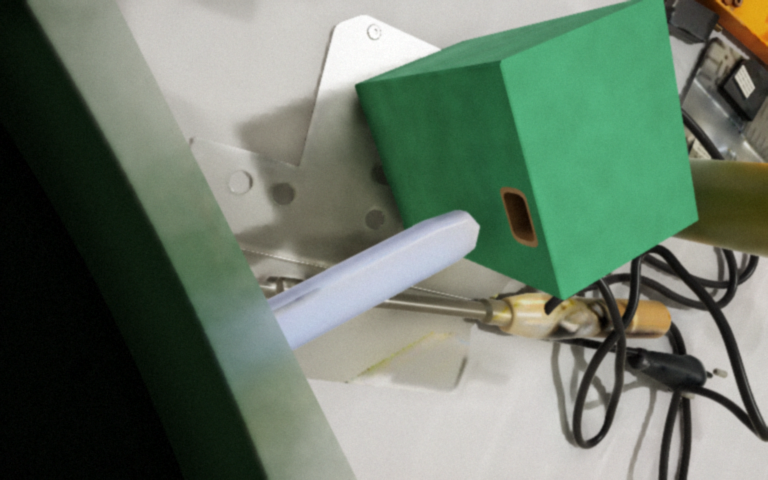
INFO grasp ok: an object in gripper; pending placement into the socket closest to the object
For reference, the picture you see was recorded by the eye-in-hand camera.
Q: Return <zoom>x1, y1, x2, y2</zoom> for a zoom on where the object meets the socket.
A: <zoom>300, 60, 610, 370</zoom>
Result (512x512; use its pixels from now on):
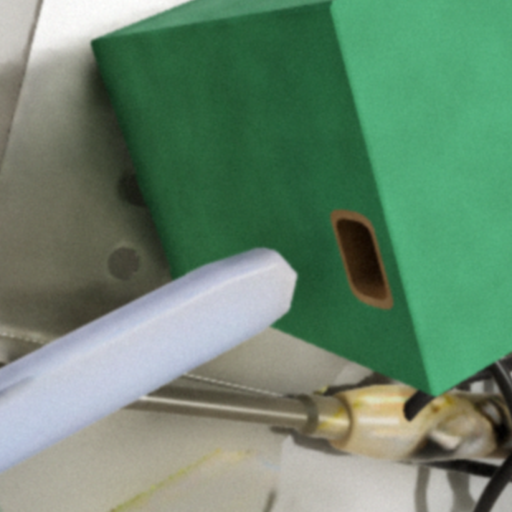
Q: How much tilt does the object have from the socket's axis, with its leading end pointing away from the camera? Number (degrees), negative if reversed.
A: 0
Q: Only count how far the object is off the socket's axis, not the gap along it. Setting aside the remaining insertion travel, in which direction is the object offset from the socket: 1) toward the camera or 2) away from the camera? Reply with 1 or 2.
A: 2
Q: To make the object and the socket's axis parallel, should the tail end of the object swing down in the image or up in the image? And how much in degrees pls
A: Up, 1°
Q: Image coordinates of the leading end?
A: x=287, y=267
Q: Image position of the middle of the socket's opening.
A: x=361, y=259
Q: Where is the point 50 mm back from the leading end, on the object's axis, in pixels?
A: x=25, y=405
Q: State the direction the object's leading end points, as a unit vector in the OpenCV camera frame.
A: [0.85, -0.44, 0.28]
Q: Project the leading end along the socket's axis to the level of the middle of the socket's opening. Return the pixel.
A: x=327, y=246
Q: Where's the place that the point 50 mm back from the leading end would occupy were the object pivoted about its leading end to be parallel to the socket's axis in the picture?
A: x=24, y=402
